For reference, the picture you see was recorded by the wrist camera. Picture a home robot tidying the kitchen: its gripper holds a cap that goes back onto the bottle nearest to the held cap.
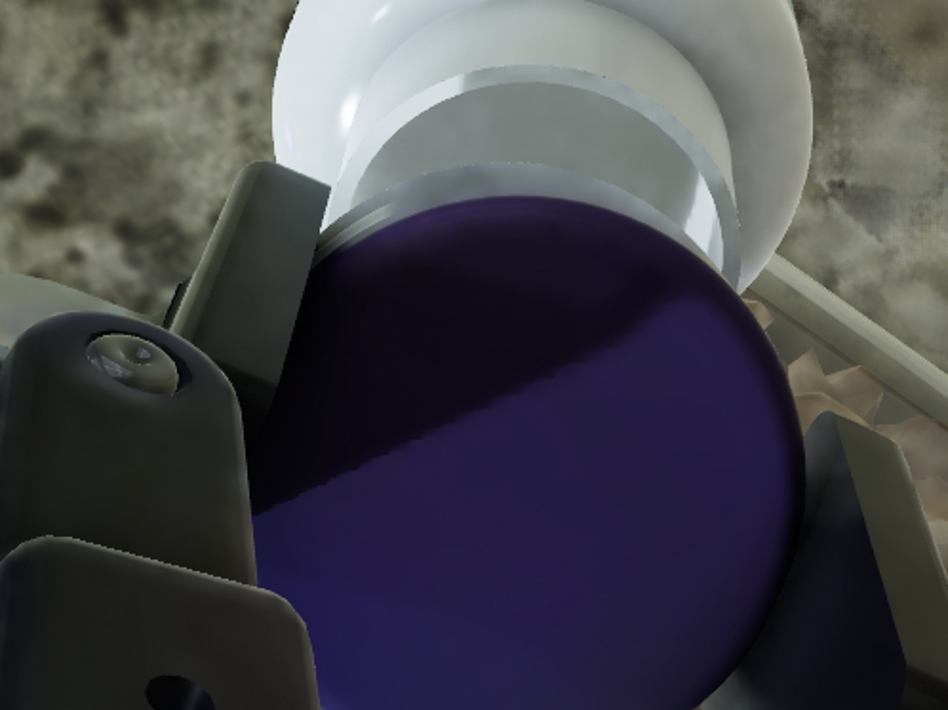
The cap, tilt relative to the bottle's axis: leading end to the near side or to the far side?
Far side
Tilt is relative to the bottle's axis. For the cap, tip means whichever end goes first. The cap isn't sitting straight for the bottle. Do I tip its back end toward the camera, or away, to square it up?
Away
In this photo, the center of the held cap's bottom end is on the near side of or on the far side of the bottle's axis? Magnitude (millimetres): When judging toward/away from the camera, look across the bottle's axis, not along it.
5.0 mm to the far side
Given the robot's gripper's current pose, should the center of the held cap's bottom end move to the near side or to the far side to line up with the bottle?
Near side
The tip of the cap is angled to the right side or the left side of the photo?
It is angled to the left side.
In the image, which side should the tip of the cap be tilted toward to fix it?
Right
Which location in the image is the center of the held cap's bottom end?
x=500, y=426
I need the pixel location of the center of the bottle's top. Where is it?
x=532, y=255
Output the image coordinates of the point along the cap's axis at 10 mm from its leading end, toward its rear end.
x=511, y=473
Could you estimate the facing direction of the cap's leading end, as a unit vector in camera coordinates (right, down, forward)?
[-0.08, -0.07, 0.99]
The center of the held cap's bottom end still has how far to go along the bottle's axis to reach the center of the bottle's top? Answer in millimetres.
17.0 mm
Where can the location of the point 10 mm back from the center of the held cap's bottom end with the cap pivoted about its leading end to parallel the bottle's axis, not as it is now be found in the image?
x=492, y=509
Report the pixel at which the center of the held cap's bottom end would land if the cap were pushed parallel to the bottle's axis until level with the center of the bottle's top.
x=510, y=307
